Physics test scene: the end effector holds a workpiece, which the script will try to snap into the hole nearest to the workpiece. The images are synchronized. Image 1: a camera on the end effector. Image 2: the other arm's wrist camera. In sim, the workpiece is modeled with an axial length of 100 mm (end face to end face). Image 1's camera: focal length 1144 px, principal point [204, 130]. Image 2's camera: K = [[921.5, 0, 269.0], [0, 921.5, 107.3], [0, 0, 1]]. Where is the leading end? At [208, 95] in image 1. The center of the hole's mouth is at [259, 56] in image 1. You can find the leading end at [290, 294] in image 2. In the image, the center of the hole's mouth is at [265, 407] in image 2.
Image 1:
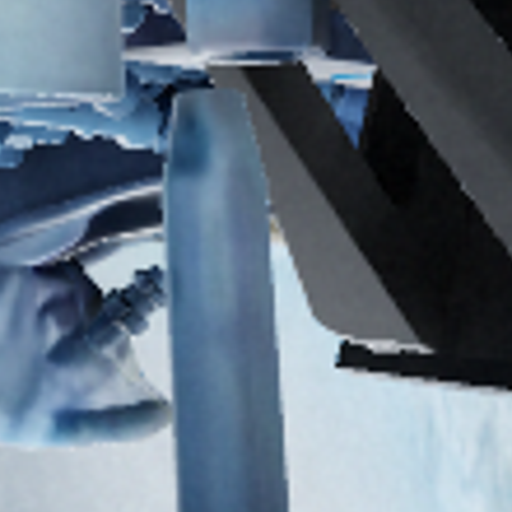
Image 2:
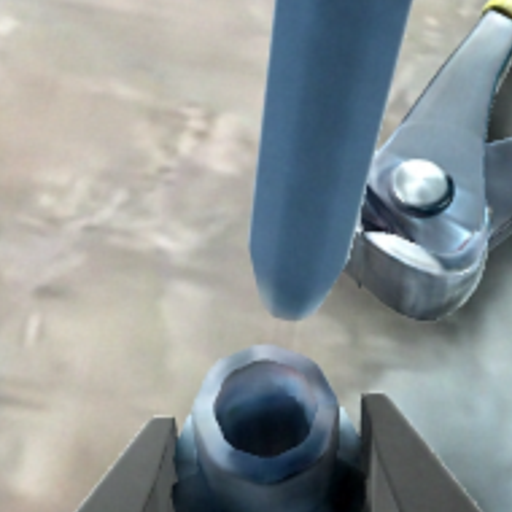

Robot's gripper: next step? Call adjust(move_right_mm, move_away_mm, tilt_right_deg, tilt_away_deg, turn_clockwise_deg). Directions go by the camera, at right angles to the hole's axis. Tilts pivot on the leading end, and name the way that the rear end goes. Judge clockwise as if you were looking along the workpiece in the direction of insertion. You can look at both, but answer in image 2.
adjust(-2.7, -10.3, -6, -3, 0)
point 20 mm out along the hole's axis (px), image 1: [264, 243]
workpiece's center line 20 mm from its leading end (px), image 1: [220, 298]
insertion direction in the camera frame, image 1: [-0.03, -1.00, 0.04]
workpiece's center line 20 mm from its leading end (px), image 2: [313, 165]
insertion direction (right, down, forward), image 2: [0.01, 0.69, 0.73]
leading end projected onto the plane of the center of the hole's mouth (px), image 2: [290, 317]
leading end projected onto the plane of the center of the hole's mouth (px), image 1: [207, 47]
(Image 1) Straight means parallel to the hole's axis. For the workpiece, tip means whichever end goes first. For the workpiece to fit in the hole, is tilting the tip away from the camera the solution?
No
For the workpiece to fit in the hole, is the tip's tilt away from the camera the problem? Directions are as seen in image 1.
Yes
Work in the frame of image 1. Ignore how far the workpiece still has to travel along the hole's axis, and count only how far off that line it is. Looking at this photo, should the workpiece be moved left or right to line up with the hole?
It should be moved right.
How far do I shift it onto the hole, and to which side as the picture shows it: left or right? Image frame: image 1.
5 mm to the right
